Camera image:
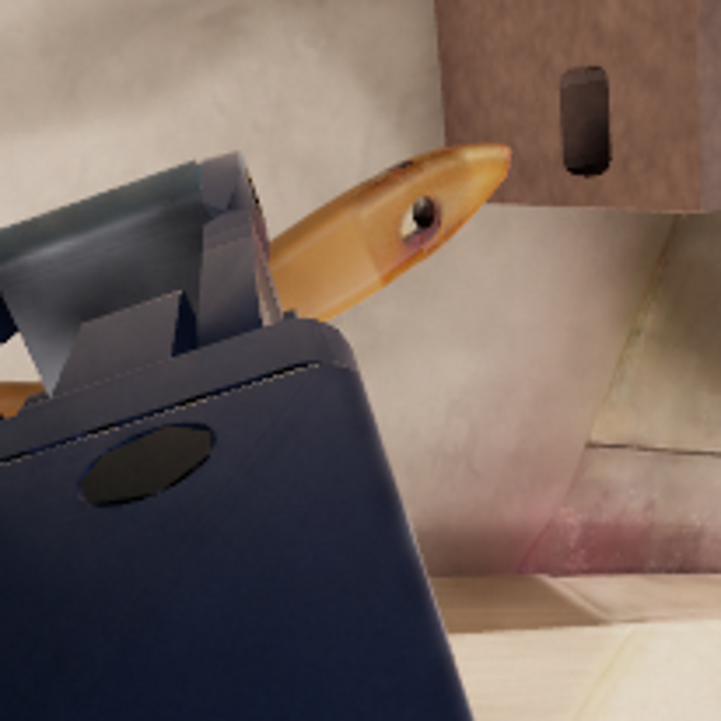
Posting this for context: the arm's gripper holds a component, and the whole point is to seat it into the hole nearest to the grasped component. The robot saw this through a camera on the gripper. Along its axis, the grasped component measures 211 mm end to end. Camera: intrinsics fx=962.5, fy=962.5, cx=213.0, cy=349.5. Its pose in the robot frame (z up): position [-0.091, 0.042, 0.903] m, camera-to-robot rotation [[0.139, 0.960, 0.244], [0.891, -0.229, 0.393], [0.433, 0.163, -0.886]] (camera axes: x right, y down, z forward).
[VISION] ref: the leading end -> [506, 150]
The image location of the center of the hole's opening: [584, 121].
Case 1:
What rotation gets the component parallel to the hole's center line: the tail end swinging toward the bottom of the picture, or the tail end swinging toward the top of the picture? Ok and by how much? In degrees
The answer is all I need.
15 deg up

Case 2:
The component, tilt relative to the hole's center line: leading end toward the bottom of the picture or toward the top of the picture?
Up

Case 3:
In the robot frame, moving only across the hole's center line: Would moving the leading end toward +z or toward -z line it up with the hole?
-z

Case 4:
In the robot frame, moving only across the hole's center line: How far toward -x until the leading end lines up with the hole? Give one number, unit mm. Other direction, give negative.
2.8

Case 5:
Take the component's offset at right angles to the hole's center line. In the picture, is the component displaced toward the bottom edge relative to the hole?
Yes

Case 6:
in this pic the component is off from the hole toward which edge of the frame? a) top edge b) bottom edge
b

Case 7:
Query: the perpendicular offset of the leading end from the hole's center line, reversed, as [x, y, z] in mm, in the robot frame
[-2.8, 0.0, -2.8]

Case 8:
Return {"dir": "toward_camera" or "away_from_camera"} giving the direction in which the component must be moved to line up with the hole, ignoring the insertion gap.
{"dir": "away_from_camera"}

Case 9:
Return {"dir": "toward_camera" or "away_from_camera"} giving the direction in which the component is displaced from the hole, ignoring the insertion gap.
{"dir": "toward_camera"}

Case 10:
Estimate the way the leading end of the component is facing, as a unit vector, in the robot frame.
[-0.25, 0.96, -0.14]

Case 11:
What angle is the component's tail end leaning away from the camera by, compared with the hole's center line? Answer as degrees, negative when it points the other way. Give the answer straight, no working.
-7

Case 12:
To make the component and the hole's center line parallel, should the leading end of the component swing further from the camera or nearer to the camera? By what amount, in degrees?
7 deg nearer

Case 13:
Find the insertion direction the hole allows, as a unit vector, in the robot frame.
[0.00, 1.00, 0.00]
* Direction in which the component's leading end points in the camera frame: [0.76, -0.48, 0.44]
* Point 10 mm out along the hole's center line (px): [551, 127]
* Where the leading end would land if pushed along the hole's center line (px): [594, 133]
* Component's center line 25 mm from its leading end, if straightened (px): [412, 168]
